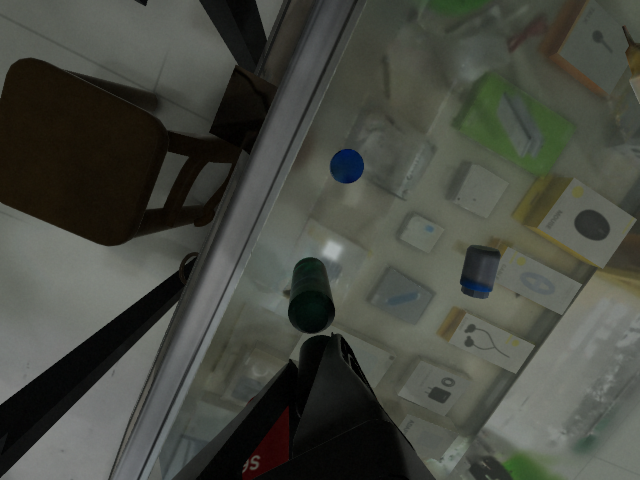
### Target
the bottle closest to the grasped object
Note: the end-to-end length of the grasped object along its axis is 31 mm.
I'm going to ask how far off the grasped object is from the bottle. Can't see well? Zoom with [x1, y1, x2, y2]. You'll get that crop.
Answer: [260, 260, 380, 380]
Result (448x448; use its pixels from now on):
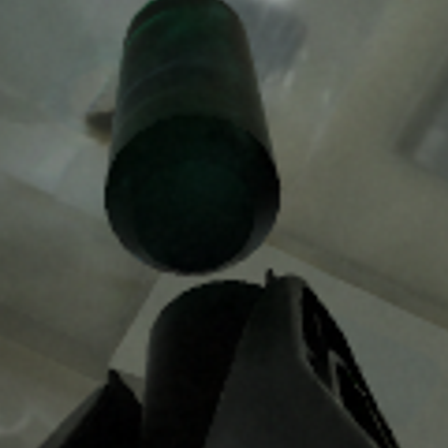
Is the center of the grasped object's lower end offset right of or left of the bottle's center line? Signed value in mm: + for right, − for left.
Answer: 3.5
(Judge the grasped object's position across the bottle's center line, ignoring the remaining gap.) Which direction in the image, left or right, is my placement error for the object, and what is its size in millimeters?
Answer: Right, 3.5 mm
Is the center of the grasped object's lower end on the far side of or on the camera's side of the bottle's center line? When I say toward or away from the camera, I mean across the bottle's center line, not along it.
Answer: far side
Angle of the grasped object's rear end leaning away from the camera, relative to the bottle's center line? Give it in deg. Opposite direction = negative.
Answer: 3
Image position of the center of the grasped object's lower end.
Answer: [227, 350]
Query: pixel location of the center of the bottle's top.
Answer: [194, 217]
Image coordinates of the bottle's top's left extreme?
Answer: [128, 222]
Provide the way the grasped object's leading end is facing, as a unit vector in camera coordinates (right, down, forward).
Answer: [-0.02, -0.27, 0.96]
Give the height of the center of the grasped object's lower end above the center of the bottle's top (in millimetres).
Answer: 28.1
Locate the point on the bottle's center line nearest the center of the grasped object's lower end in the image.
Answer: [199, 325]
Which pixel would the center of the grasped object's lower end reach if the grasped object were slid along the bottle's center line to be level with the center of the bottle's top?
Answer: [218, 238]
